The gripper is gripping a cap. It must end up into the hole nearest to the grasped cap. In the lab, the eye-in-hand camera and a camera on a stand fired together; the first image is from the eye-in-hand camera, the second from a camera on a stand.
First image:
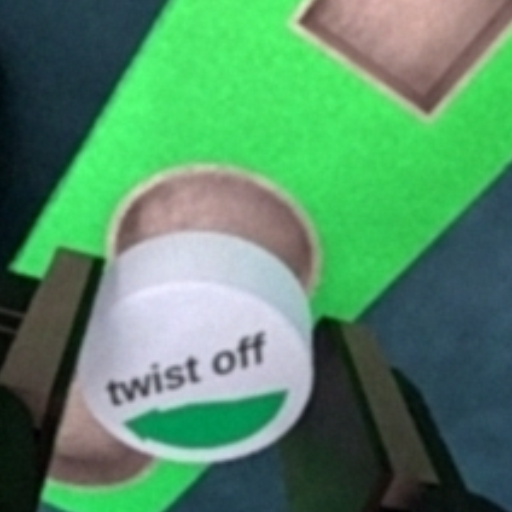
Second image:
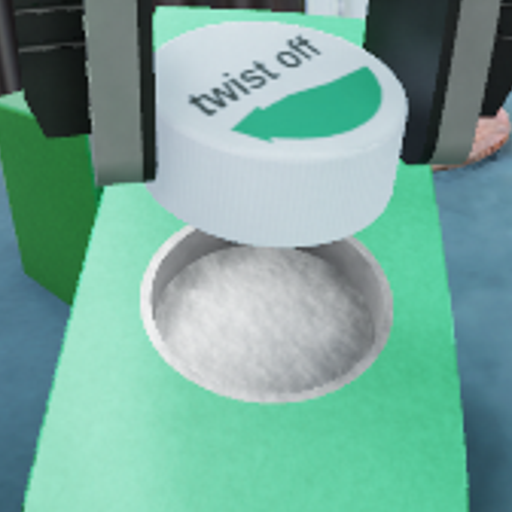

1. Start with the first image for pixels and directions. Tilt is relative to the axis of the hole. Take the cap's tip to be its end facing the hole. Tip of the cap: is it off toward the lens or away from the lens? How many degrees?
Away from the lens, 3°

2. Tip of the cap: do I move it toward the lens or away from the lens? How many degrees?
Toward the lens, 3°

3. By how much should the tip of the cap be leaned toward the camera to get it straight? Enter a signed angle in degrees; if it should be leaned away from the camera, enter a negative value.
3°

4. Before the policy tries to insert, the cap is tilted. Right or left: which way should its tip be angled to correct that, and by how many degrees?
Right, 4 degrees

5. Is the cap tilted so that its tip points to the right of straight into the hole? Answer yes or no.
no

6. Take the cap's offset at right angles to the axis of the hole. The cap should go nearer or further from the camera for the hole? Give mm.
Further, 4 mm.

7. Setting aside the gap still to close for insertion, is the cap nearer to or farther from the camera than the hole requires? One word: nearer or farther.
nearer
